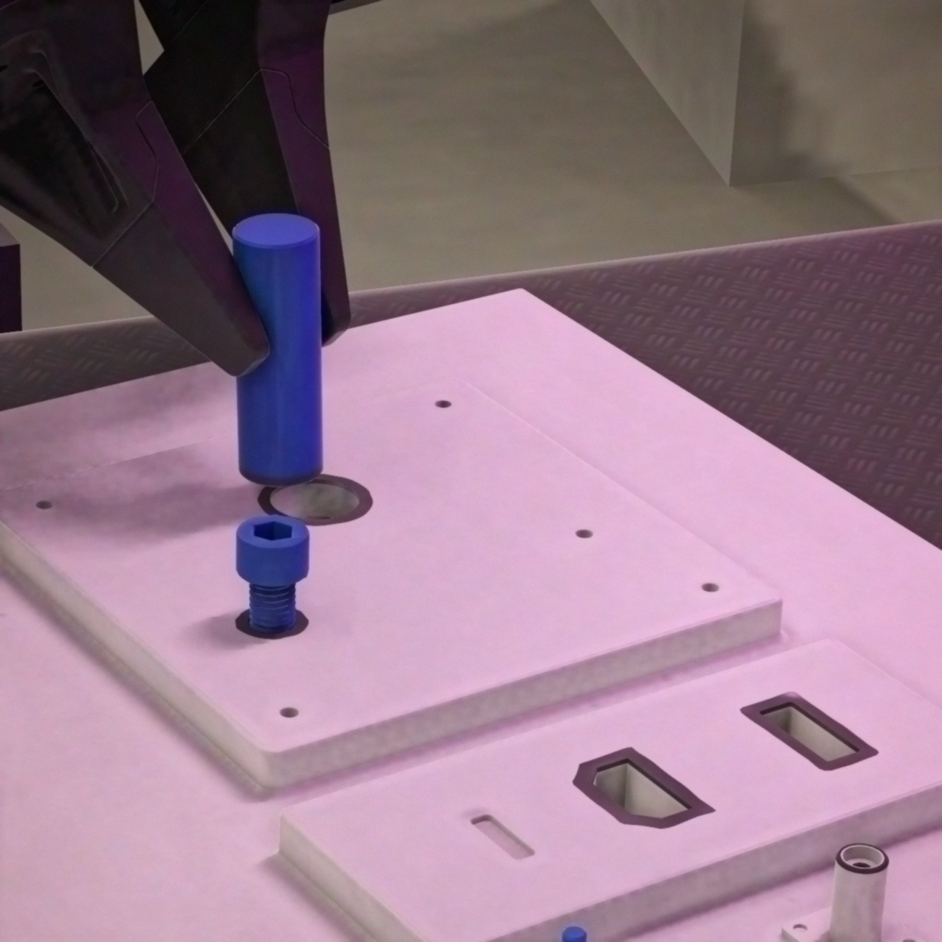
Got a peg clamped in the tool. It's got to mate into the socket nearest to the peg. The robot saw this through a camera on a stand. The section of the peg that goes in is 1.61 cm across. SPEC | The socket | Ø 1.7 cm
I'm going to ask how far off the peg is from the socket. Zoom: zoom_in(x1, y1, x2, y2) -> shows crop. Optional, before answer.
zoom_in(200, 210, 590, 600)
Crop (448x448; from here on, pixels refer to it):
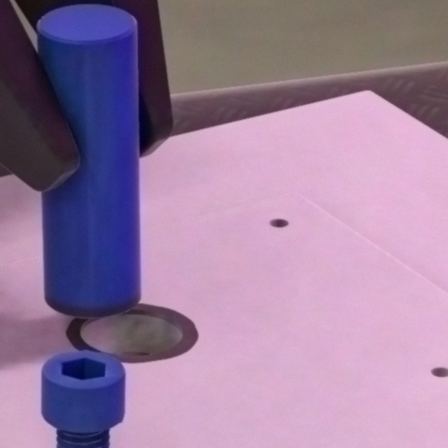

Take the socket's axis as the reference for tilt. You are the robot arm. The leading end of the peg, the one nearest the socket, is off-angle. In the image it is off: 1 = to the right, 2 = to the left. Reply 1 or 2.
1

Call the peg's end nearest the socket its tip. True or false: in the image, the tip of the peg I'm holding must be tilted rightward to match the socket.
False

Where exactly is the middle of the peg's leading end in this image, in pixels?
(92, 298)

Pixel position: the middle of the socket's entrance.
(131, 332)

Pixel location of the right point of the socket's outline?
(183, 333)

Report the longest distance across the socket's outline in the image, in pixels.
103 px

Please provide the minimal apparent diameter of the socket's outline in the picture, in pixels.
47 px

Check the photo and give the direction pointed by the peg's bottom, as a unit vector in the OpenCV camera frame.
[-0.01, 0.89, 0.45]

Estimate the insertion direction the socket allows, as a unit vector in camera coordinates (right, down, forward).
[-0.03, 0.89, 0.45]

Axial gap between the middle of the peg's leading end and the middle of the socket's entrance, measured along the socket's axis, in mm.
6.2 mm

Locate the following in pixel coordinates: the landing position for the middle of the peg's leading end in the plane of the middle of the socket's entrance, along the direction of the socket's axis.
(92, 331)
